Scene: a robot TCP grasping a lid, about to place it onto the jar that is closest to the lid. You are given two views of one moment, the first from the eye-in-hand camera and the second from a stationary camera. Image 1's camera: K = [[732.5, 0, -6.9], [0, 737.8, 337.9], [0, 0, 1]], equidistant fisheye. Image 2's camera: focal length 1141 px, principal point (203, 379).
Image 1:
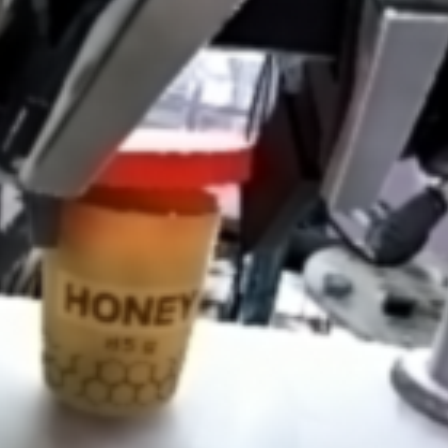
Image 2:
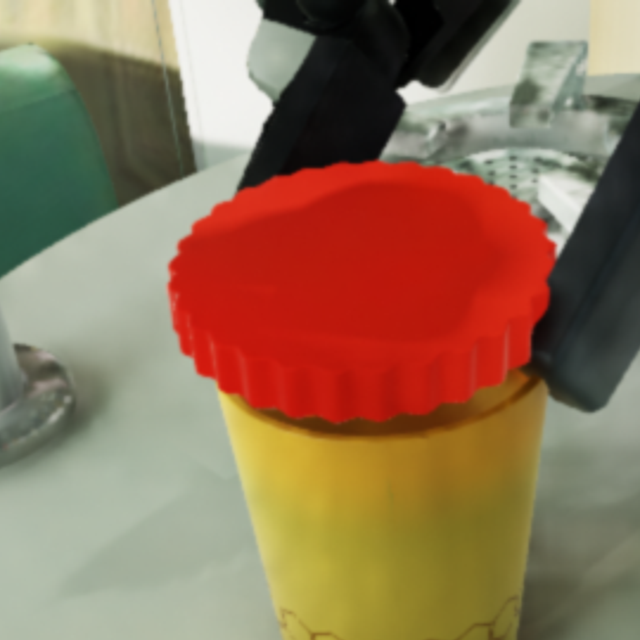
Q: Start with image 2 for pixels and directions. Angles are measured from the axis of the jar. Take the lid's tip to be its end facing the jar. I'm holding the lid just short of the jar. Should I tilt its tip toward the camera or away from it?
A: Toward the camera.

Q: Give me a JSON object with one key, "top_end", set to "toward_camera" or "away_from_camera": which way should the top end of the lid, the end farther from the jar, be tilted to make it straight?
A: {"top_end": "away_from_camera"}

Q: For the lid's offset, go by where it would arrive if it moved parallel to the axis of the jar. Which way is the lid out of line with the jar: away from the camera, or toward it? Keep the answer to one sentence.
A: It is out of line away from the camera.

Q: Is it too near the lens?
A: No

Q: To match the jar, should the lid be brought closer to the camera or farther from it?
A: Closer

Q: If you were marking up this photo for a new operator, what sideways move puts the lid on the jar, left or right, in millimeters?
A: Right, 2.1 mm

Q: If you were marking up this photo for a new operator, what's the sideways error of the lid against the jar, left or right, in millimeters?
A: Left, 2.1 mm
